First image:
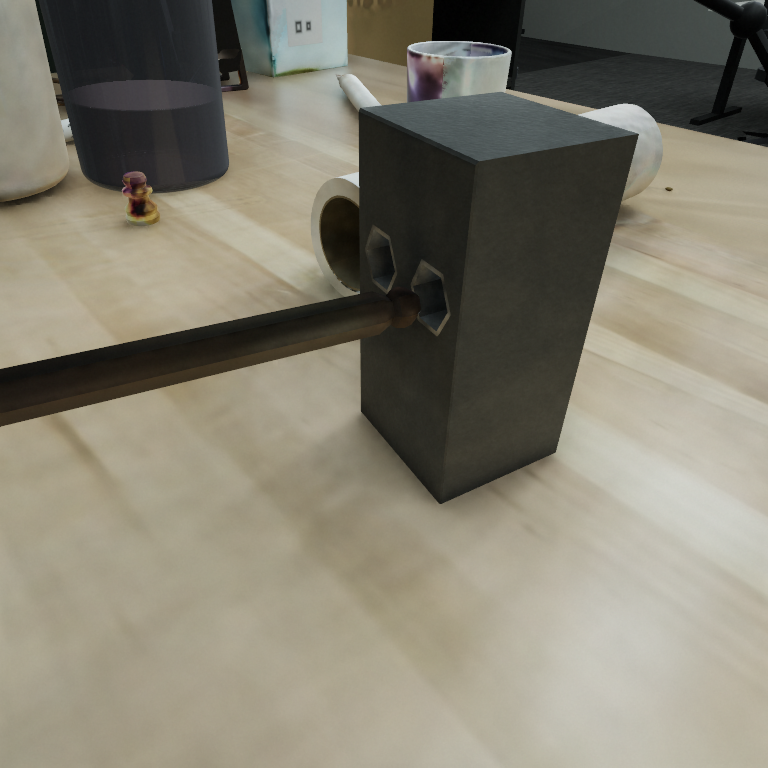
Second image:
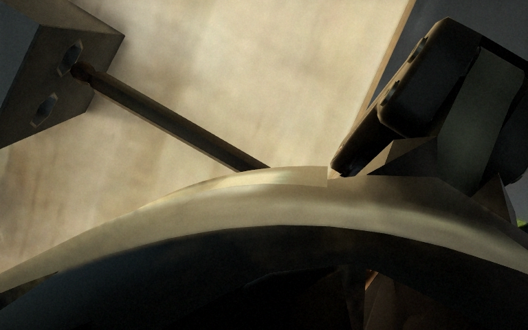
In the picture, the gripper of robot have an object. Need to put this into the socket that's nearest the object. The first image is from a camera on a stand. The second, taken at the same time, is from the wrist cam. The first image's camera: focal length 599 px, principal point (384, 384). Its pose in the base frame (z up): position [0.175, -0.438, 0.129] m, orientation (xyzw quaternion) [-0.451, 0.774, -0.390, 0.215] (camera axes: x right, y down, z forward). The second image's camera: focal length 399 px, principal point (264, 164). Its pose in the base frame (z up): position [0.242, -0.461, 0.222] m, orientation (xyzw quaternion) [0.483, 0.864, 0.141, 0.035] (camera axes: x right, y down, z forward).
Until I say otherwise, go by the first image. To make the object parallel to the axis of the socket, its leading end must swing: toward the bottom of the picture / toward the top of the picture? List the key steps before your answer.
Leading end at (414, 304)
50 mm back along its center line: (209, 350)
If it were straight, that would be at (210, 361)
The difference has a component of 11.2 px toward the top of the picture
At about 4.94 px/mm, that's 11.2 / 4.94 = 2.3 mm
Its rear end leans asin(2.3 / 50) = 3° that way, so its leading end points toward the bottom of the picture
Answer: Up
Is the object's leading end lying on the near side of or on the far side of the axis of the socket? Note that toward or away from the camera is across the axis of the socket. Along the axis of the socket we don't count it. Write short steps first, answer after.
The first image: leading end at (414, 304), socket at (429, 298)
The second image: leading end at (74, 67), socket at (70, 58)
Let g be the gap along the axis, d the offset away from the first image's camera, and s the offset downward in the first image
s ≈ 0.4 mm
In the first image it looks 3.8 mm out along the axis: 0.86 g + 0.51 d = 3.8
In the second image it looks 2.5 mm across the axis (down is positive): 0.69 d - 0.73 s = 2.5
Solving: g = 2.0 mm, d = 4.0 mm
Answer: Far side
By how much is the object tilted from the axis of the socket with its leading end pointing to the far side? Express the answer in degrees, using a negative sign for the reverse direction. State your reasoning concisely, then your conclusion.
Leading end at (414, 304)
50 mm back along its center line: (209, 350)
If it were straight, that would be at (210, 361)
The difference has a component of 2.0 px to the near side
At about 0.83 px/mm, that's 2.0 / 0.83 = 2.4 mm
Its rear end leans asin(2.4 / 50) = 3° that way, so its leading end points to the far side
Answer: 3
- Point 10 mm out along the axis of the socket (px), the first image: (393, 308)
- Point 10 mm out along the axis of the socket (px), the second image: (95, 72)
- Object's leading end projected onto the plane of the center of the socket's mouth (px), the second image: (69, 65)
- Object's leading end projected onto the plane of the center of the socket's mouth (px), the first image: (421, 302)
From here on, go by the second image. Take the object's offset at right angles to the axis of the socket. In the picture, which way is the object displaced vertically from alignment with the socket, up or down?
Down
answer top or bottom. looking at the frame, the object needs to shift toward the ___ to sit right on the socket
top
